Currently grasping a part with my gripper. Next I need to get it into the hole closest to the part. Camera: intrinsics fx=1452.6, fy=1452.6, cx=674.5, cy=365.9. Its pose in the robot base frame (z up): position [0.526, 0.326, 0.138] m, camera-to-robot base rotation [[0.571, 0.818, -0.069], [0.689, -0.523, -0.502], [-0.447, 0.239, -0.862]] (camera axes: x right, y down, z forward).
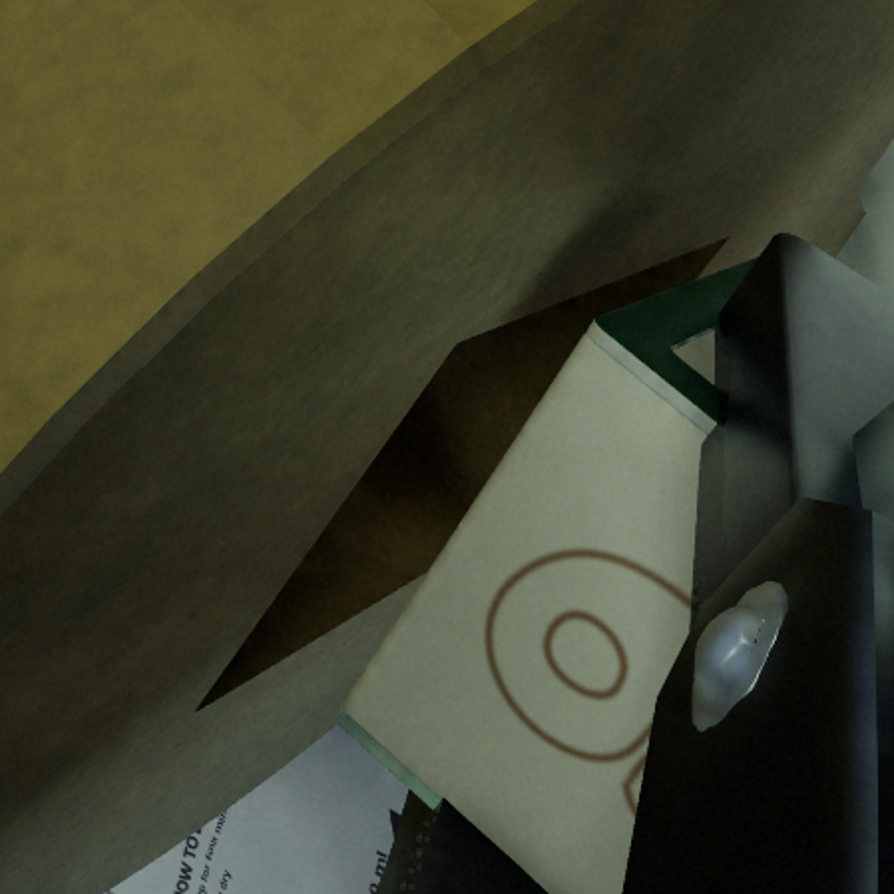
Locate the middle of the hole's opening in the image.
(479, 459)
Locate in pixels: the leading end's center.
(566, 463)
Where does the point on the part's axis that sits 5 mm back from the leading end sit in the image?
(625, 513)
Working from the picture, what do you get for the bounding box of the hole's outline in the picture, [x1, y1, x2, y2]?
[191, 236, 730, 715]
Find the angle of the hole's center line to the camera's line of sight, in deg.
78
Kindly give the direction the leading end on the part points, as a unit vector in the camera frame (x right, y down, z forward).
[-0.77, -0.62, 0.18]
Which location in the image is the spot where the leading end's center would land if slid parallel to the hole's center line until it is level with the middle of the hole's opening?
(514, 410)
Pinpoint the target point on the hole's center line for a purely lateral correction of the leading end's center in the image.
(529, 511)
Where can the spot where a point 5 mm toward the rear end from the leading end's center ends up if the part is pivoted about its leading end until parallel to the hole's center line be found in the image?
(620, 519)
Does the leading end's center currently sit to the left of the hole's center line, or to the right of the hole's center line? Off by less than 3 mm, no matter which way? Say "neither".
right
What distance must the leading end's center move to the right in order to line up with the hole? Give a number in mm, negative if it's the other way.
-3.9
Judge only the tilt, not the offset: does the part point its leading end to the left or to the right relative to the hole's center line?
left
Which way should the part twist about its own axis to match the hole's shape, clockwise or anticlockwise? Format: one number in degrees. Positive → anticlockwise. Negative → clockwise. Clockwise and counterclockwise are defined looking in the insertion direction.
7
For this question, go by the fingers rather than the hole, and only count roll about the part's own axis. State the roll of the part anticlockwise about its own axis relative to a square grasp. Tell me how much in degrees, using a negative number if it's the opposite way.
-1
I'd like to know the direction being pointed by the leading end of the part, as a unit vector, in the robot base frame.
[-0.95, -0.30, 0.04]
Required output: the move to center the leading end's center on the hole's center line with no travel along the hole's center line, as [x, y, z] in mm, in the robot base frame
[1.0, -4.9, -0.4]
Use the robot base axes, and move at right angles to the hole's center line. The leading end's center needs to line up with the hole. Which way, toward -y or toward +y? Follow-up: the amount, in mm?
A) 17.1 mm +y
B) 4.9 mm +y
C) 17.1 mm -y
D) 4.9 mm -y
D
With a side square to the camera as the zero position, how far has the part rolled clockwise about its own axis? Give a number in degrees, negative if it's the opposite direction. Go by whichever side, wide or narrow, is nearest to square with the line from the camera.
-27
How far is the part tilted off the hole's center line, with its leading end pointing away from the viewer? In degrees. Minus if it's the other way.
1
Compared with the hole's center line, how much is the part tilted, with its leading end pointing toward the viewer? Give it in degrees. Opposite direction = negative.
-1
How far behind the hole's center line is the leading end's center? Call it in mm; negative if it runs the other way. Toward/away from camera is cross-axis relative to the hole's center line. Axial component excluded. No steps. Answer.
-3.3
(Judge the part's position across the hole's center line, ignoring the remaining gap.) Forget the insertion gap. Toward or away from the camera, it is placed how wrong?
Too much toward the camera
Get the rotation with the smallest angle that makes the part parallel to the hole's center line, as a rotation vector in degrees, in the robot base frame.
[1, -3, -6]
